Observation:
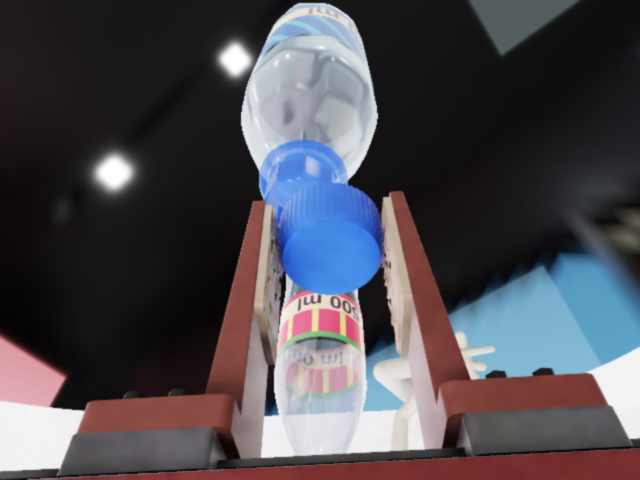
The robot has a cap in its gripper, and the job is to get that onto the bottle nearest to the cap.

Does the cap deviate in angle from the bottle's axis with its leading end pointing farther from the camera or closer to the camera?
Closer
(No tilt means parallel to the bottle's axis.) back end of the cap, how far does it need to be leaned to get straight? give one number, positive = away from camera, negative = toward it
-3°
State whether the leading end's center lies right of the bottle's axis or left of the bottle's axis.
Right
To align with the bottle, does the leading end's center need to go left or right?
Left
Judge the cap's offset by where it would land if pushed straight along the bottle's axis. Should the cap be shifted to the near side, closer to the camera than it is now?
No
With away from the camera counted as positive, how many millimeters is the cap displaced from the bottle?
-2.6 mm
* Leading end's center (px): (330, 225)
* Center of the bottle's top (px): (301, 205)
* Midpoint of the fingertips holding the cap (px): (330, 230)
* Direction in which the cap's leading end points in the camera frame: [-0.01, -0.61, 0.79]
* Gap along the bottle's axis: 0.0155 m
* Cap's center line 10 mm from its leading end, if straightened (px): (330, 244)
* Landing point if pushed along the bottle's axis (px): (329, 200)
